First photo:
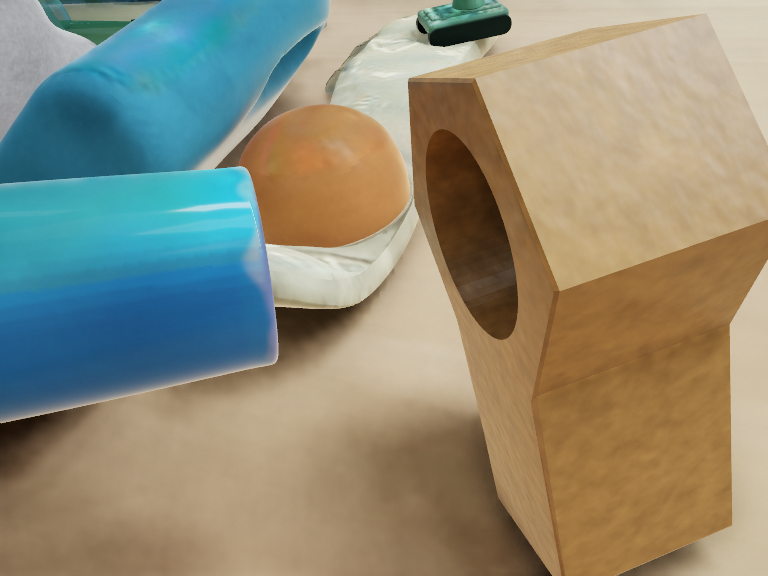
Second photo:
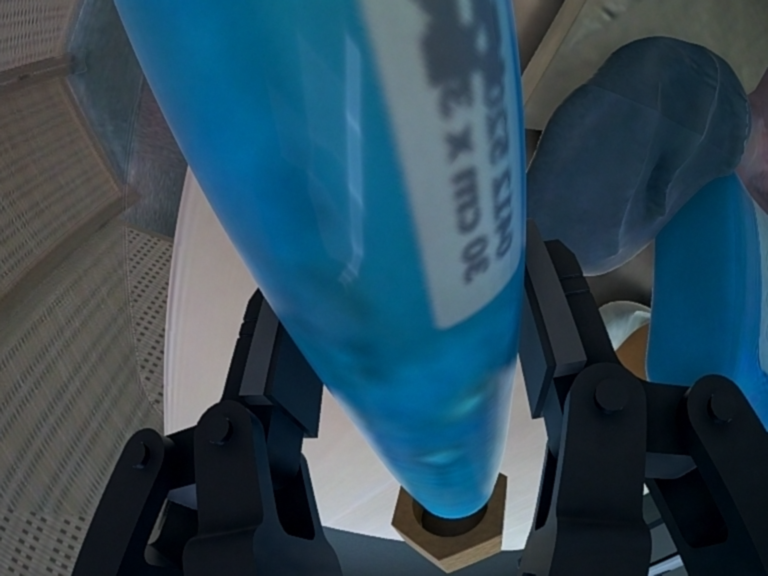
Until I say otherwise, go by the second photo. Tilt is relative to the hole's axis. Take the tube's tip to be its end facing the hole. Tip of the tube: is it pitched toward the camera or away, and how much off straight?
Away, 10°

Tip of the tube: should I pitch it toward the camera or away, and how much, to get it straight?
Toward, 10°

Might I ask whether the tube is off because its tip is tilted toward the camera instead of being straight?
No

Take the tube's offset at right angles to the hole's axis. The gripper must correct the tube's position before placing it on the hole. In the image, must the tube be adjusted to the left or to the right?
To the left

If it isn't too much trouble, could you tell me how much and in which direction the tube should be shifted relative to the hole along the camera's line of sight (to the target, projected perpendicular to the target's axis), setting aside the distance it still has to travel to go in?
5.7 mm away from the camera

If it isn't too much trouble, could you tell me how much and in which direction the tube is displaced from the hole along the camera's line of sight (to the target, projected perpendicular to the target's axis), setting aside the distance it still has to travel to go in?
5.7 mm toward the camera

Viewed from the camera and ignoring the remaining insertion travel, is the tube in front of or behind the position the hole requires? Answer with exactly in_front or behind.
in_front
